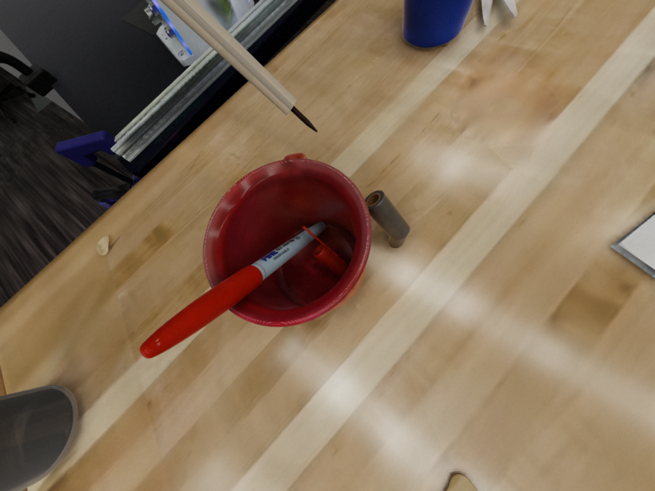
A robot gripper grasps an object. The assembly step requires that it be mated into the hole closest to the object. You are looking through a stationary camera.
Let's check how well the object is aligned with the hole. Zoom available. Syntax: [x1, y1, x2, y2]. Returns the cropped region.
[210, 90, 410, 290]
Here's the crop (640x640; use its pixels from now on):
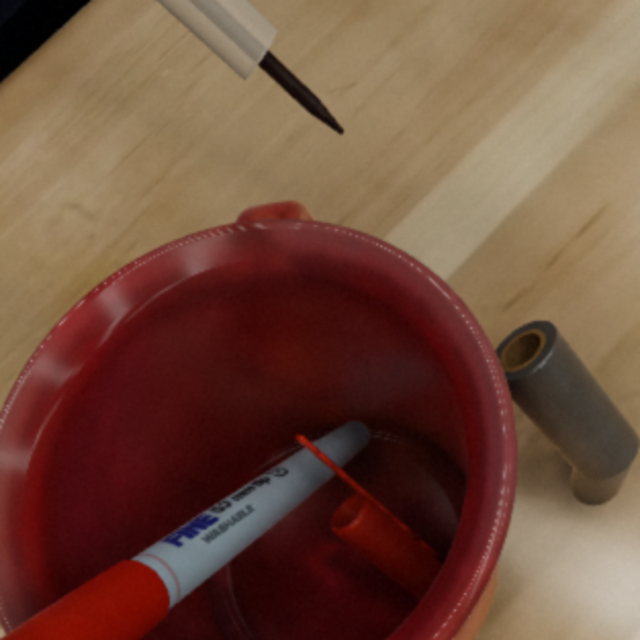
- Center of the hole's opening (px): (521, 350)
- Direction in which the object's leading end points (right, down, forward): [0.73, 0.43, 0.53]
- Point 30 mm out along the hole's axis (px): (434, 244)

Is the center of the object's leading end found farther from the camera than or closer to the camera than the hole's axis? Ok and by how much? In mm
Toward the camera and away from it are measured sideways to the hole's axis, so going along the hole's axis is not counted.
2.0 mm closer

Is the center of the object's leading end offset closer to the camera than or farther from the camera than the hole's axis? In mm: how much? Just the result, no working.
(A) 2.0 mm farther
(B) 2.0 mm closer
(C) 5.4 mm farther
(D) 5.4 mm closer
B
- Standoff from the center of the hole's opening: 55.3 mm
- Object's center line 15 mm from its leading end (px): (266, 60)
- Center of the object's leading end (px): (342, 132)
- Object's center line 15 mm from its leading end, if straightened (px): (274, 49)

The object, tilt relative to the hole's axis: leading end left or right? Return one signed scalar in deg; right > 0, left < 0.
7

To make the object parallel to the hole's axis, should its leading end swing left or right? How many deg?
7° left

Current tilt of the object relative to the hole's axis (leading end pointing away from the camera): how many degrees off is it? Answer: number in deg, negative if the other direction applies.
2
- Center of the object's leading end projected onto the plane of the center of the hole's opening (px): (525, 354)
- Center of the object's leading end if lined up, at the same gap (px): (340, 131)
